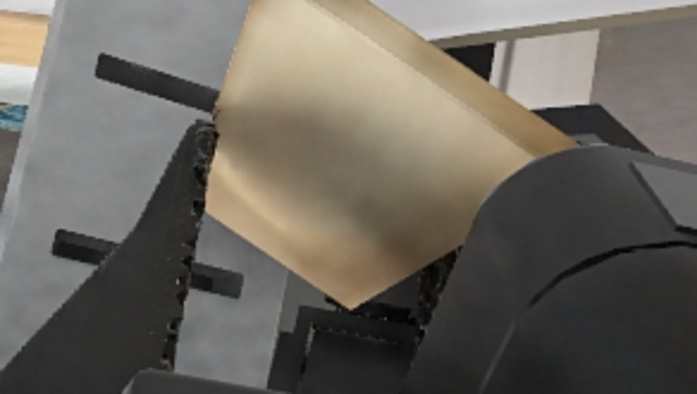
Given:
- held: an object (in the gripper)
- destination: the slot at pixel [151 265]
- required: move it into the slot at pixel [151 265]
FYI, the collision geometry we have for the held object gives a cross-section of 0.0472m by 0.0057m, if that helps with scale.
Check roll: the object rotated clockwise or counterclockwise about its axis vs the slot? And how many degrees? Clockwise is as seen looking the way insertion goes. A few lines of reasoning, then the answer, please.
Across its leading end, its midline runs from [189, 187] to [356, 301]
Matched to the slot, that would run from [173, 223] to [369, 264]
So it's rolled about 23° clockwise
=> Clockwise, 23°
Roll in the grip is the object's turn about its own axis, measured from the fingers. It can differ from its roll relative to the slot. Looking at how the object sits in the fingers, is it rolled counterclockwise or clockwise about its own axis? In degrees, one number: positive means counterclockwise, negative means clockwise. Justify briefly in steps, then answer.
Across its leading end, its midline runs from [189, 187] to [356, 301]
Square in the fingers, that would run from [173, 223] to [369, 265]
So it's rolled about 23° clockwise
=> -23
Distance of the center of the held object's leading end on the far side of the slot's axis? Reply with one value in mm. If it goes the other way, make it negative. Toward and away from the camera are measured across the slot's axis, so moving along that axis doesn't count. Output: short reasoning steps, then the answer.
Leading end at [273, 244], slot at [151, 265]
Gap along the axis ≈ 18.0 mm
Pushed straight in, it lands at [245, 249]
Its miss has a component of 95.0 px away from the camera
Scale that way ≈ 3.85 px/mm
Offset = 95.0 / 3.85 = 24.7 mm
=> 24.7
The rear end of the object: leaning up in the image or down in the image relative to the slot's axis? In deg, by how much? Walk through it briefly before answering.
Leading end at [273, 244]
50 mm back along its center line: [328, 178]
If it were straight, that would be at [380, 224]
The difference has a component of 54.3 px up in the image
At about 5.57 px/mm, that's 54.3 / 5.57 = 9.7 mm
Its rear end leans asin(9.7 / 50) = 11° that way, so its leading end points down in the image
=> Up, 11°
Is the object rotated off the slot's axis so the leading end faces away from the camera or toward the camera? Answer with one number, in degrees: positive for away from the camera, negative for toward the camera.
9
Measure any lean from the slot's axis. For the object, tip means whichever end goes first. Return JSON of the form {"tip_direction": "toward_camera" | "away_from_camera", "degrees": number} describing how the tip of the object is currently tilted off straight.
{"tip_direction": "away_from_camera", "degrees": 9}
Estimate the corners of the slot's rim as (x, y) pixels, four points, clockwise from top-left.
[56, 227], [244, 274], [239, 299], [50, 254]
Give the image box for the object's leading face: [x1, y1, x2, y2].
[182, 178, 362, 311]
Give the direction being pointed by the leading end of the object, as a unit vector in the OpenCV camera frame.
[-0.18, 0.26, 0.95]
